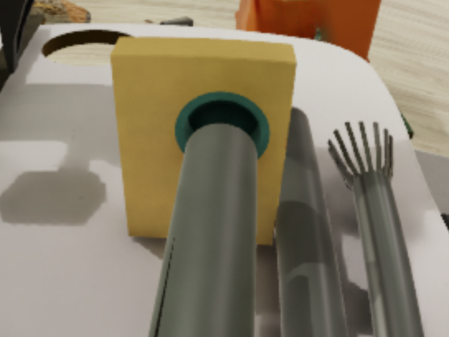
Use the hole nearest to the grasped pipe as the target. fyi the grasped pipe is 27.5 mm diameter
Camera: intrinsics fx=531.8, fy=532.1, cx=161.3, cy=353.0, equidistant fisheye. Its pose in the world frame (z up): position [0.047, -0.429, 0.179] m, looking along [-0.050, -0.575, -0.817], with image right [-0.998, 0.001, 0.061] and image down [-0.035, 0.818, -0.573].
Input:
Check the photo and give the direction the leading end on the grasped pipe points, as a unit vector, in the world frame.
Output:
[-0.14, -0.99, -0.02]
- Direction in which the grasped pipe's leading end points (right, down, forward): [0.13, -0.79, 0.59]
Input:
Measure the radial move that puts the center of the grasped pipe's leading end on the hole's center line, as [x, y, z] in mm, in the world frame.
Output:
[-0.1, 0.0, -1.6]
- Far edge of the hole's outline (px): (220, 164)
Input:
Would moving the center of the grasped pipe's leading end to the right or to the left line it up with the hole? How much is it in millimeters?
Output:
0.0 mm
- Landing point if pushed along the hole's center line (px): (222, 130)
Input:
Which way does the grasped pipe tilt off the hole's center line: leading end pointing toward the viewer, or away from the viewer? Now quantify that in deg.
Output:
1 deg away
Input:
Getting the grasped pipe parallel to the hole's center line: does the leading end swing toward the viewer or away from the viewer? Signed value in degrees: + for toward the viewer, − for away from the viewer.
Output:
1
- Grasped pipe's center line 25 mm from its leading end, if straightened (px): (218, 192)
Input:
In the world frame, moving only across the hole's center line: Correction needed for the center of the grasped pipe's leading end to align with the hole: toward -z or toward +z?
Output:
-z
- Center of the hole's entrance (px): (222, 133)
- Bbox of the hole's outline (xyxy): [184, 99, 260, 164]
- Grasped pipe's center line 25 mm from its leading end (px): (217, 191)
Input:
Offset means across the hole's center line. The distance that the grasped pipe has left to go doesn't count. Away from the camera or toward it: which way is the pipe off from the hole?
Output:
toward
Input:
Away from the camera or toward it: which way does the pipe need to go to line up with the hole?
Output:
away
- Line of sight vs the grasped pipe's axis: 31 deg
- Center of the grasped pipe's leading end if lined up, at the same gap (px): (220, 157)
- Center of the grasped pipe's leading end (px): (220, 154)
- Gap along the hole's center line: 18.7 mm
